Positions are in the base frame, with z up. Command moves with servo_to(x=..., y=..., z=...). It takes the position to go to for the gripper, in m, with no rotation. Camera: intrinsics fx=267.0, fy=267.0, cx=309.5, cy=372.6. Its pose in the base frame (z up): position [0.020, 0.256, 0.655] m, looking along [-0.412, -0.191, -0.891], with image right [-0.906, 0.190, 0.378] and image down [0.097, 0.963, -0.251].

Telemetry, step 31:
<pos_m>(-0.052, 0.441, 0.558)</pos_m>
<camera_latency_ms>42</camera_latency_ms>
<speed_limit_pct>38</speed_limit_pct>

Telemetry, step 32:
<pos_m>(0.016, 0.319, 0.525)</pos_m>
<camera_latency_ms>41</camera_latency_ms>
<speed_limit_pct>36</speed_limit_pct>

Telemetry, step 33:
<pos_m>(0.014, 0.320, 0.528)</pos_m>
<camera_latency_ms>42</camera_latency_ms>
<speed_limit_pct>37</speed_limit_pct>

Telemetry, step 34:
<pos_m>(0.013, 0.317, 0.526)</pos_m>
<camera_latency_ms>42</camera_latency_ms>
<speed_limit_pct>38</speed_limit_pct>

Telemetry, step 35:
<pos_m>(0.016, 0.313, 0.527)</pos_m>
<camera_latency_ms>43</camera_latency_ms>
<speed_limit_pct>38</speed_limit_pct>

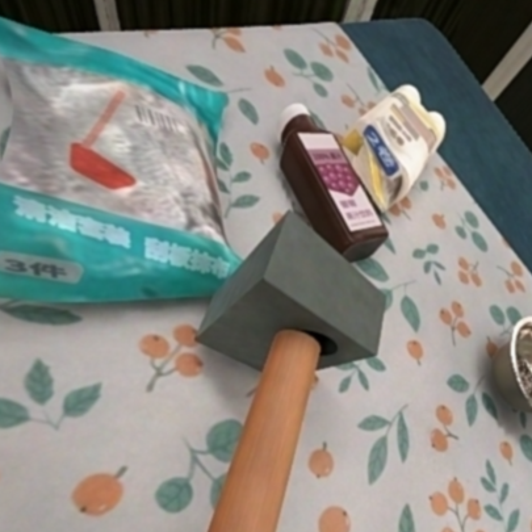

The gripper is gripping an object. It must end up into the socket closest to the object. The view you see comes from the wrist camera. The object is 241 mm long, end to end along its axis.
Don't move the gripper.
servo_to(x=0.016, y=0.313, z=0.527)
